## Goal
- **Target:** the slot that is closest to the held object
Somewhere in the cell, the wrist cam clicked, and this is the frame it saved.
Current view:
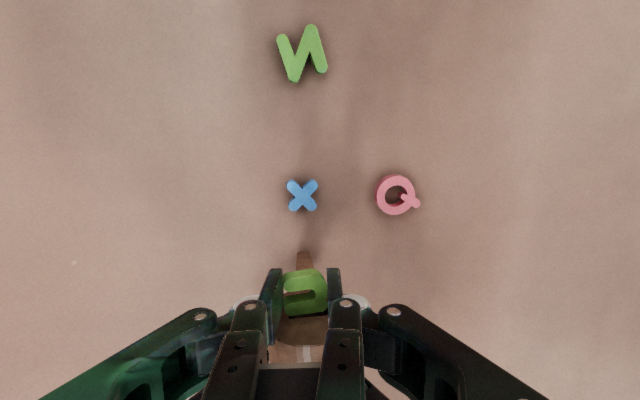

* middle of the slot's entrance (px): [309, 311]
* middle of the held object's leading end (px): [306, 310]
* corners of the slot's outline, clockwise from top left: [287, 309], [330, 304], [332, 314], [287, 319]
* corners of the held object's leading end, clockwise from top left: [287, 309], [323, 302], [326, 310], [289, 318]
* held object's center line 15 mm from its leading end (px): [304, 286]
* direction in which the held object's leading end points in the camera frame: [0.07, 0.97, 0.23]
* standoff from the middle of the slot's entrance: 2.4 mm
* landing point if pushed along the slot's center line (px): [307, 313]
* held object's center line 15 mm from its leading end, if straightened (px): [305, 286]
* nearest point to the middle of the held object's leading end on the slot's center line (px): [309, 308]
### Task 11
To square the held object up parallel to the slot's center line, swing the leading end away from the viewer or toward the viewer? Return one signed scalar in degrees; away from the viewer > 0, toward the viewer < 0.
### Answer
1.4
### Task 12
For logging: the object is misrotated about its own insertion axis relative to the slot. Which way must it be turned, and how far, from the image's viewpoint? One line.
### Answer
clockwise 7.5 degrees
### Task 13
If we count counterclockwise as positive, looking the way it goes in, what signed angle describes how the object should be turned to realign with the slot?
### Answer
-7.5°
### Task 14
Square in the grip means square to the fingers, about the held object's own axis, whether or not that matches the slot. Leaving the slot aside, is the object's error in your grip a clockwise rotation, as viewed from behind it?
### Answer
No
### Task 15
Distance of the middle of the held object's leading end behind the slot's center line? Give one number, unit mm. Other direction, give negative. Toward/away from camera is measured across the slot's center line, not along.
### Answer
-1.7
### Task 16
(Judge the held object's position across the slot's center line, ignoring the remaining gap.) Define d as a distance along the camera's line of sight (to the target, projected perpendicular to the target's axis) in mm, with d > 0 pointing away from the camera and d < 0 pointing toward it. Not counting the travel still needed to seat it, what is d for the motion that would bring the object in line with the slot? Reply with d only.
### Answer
1.7
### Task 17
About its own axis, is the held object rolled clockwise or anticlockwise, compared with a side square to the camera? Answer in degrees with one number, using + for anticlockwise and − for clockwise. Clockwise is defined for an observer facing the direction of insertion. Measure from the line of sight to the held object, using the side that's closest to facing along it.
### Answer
7.8
